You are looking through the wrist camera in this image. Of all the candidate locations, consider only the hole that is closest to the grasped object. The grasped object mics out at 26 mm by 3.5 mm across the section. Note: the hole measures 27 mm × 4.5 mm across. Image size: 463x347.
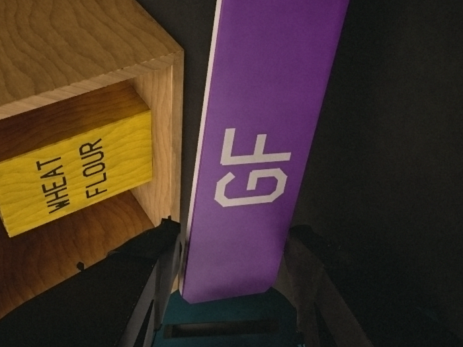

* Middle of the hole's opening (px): (220, 328)
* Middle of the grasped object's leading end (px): (226, 293)
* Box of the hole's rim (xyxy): [171, 319, 270, 337]
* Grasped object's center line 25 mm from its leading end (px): (240, 220)
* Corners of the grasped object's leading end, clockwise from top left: (182, 295), (264, 282), (269, 292), (185, 305)
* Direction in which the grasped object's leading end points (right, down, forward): [-0.13, 0.83, 0.54]

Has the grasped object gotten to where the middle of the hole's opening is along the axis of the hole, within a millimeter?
No
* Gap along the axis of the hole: 11.6 mm
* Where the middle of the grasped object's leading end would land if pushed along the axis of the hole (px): (230, 324)
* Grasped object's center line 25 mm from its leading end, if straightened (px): (216, 217)

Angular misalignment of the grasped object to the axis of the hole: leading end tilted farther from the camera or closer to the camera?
Farther

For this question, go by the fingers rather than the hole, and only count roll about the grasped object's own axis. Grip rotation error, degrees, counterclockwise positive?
+21°

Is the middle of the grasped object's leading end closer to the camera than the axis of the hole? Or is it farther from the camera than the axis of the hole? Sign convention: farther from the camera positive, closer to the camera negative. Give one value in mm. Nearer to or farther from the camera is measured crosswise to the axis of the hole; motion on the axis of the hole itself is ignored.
0.9

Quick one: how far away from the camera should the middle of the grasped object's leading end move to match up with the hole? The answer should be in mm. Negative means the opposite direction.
-0.9

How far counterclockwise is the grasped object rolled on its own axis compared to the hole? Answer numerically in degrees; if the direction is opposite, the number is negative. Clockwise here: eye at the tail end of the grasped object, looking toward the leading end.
20

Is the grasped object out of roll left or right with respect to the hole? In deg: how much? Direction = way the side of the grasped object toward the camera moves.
20° right

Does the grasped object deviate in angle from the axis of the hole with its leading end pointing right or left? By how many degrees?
13° left

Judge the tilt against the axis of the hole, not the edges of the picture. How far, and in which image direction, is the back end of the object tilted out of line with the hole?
13° to the right
